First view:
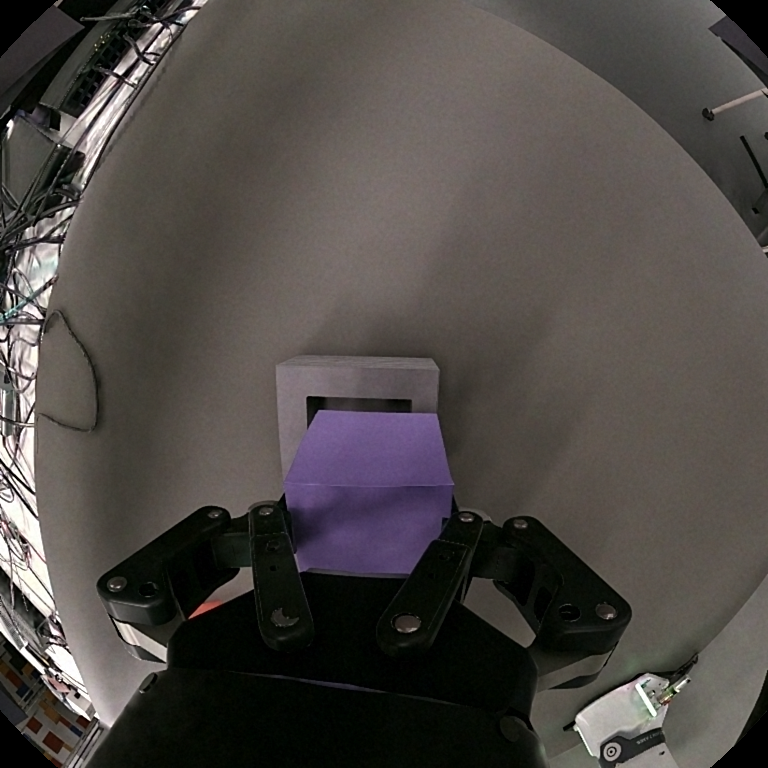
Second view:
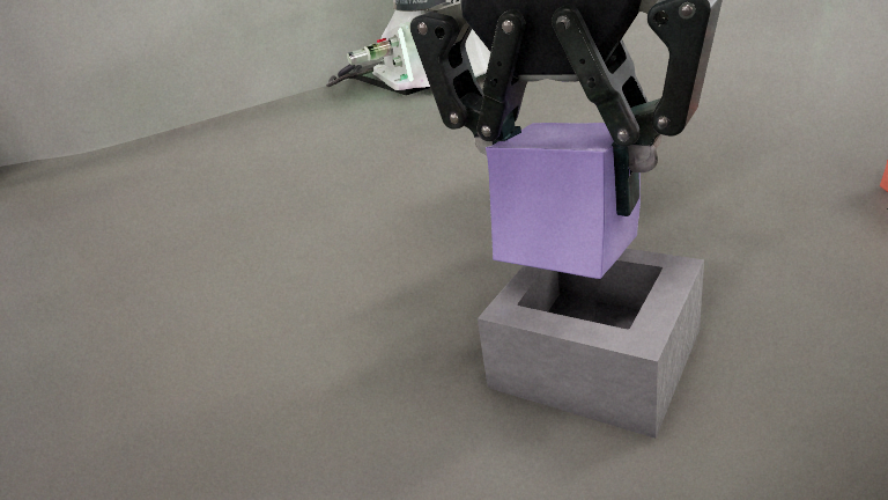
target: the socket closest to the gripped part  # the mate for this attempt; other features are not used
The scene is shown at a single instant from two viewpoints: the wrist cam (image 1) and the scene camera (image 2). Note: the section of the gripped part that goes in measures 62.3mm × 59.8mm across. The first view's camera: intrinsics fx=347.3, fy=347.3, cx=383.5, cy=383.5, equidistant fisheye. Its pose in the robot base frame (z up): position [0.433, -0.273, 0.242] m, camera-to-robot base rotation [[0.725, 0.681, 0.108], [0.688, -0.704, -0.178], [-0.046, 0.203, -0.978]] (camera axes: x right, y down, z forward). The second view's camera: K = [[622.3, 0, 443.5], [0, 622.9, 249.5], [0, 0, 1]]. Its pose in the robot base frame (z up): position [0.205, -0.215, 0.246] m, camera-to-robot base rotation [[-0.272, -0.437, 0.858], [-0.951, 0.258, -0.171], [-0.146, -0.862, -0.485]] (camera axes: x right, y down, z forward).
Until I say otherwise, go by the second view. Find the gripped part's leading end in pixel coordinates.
(565, 248)
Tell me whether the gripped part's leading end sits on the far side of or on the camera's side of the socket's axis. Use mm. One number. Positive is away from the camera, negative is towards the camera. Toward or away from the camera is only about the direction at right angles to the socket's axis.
4
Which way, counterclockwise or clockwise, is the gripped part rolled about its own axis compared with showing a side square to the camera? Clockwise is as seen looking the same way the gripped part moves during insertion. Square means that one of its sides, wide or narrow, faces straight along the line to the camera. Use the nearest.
Clockwise
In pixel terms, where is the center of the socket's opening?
(589, 286)
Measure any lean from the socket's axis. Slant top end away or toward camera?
toward
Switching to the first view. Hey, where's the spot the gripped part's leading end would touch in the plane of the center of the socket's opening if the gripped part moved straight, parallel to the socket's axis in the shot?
(380, 445)
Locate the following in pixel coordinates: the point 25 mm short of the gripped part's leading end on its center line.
(374, 489)
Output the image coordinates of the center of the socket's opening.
(358, 446)
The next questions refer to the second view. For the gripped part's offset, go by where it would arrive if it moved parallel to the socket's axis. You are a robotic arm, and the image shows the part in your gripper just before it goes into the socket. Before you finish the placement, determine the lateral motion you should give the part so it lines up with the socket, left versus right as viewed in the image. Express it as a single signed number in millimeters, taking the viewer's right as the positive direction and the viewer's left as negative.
+12 mm
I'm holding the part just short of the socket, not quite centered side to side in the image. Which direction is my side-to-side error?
Leftward.
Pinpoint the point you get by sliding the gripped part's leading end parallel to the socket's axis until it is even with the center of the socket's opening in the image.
(567, 283)
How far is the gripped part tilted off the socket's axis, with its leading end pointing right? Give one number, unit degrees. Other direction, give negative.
-3
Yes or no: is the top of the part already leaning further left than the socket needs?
no
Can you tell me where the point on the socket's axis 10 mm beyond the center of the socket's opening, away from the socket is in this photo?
(589, 271)
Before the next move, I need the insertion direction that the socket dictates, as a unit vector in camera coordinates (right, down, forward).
[0.15, 0.86, 0.49]
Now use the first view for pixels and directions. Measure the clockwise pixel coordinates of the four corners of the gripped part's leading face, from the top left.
(318, 409), (439, 413), (430, 505), (325, 501)
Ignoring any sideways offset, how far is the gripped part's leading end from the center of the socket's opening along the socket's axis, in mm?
23 mm
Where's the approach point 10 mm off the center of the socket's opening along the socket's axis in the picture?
(356, 453)
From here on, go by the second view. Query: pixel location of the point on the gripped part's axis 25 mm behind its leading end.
(565, 205)
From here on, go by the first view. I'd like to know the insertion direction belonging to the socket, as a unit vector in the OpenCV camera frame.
[0.05, -0.20, 0.98]
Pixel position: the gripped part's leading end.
(377, 461)
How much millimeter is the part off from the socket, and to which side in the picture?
12 mm to the right
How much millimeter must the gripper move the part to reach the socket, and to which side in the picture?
12 mm to the left
